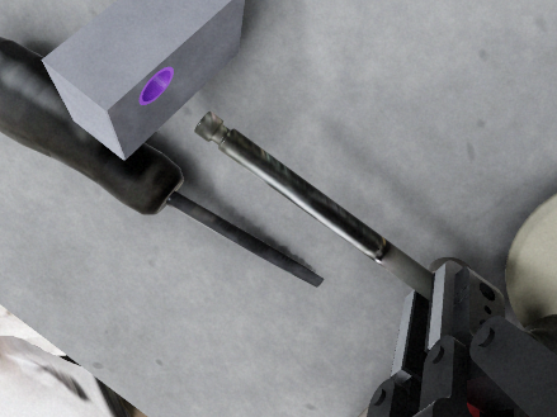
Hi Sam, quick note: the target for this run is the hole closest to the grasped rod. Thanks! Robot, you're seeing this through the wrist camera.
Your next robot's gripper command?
Swing the grasped rod's back end 3 degrees down in the image and 7 degrees toward the camera, pivoting on its leading end. Then slide it straight in.
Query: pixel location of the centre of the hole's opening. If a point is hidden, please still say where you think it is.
(156, 86)
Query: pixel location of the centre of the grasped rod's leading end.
(201, 121)
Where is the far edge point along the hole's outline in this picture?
(162, 90)
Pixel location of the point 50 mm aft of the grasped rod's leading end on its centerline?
(337, 219)
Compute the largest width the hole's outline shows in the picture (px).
40 px
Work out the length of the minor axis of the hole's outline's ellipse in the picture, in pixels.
15 px
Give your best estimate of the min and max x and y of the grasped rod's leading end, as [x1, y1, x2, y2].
[193, 110, 210, 132]
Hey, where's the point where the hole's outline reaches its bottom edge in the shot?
(143, 101)
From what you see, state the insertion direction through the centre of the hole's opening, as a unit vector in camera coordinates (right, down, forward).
[-0.77, -0.63, -0.07]
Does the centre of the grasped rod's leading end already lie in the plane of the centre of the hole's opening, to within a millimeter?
no
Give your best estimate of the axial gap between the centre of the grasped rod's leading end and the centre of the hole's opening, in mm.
16.5 mm
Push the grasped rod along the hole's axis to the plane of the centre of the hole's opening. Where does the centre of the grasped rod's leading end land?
(157, 85)
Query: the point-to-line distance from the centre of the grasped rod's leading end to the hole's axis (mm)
0.5 mm
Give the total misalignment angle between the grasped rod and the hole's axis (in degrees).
8 degrees
